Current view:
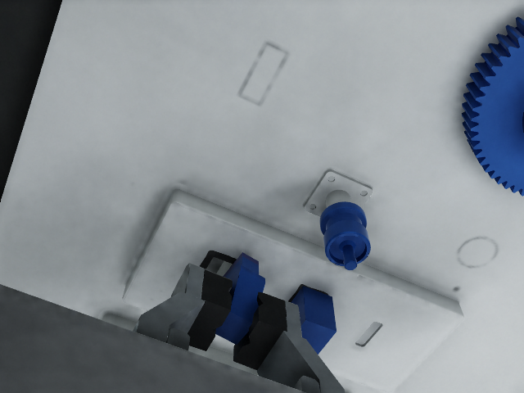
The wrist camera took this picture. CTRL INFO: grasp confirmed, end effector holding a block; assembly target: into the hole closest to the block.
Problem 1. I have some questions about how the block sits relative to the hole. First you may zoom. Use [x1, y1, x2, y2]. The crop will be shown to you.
[90, 193, 290, 393]
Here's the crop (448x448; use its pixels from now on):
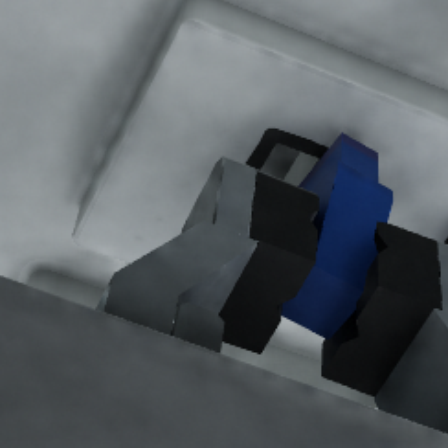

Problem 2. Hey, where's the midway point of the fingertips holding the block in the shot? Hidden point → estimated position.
(322, 231)

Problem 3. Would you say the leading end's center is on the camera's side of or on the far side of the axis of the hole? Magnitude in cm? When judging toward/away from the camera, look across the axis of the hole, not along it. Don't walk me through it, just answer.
Camera's side, 0.63 cm

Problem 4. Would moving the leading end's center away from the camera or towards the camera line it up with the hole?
Away

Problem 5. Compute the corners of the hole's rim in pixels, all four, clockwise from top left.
(276, 141), (321, 158), (269, 240), (226, 225)

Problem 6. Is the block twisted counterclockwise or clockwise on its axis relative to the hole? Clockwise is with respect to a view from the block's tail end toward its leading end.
Clockwise

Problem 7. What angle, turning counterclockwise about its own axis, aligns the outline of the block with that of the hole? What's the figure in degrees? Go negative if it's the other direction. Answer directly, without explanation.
+8

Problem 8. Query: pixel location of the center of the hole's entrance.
(273, 192)

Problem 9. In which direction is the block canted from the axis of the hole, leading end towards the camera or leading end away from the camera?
Away

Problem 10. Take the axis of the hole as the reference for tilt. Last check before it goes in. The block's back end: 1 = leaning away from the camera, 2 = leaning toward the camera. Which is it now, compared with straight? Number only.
2

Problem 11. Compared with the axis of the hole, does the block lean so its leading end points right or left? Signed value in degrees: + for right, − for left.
0

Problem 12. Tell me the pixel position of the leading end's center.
(325, 184)

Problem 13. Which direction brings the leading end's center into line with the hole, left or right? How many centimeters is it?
Left, 0.80 cm

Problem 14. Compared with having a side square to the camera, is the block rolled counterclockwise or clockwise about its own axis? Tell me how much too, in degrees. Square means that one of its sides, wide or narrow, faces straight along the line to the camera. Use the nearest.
Clockwise, 32°

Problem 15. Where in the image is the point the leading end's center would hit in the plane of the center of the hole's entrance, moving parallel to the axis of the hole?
(326, 166)

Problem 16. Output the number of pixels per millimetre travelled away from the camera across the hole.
4.7

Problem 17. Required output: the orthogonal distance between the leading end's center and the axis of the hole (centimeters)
1.01 cm
